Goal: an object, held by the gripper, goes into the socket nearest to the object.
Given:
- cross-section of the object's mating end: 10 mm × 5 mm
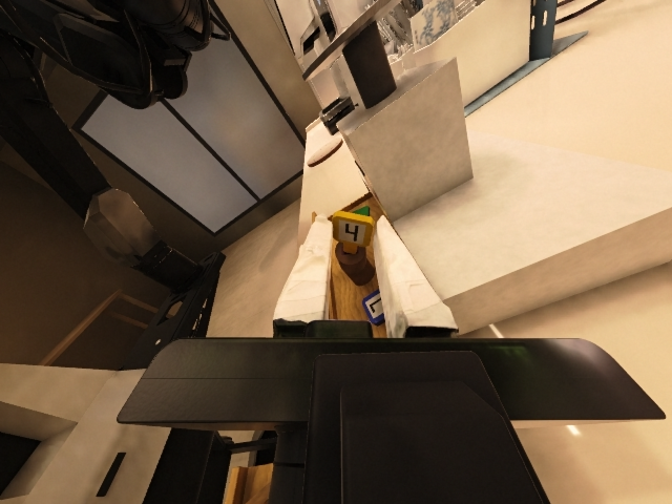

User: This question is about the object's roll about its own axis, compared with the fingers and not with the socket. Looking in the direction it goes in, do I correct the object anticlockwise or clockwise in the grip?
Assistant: anticlockwise

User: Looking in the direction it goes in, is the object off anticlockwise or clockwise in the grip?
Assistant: clockwise

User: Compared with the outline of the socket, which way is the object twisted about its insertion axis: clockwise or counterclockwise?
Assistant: It's twisted clockwise.

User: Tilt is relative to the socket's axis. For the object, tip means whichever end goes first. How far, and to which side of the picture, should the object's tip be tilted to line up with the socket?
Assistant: 10° to the right

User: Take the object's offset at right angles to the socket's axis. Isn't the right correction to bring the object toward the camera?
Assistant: No

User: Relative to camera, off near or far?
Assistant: Near

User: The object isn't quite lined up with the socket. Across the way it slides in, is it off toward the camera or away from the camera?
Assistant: toward

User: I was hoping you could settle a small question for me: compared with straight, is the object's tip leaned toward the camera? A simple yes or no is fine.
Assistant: Yes

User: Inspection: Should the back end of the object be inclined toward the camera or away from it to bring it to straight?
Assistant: The back end should be inclined 9° toward the camera.
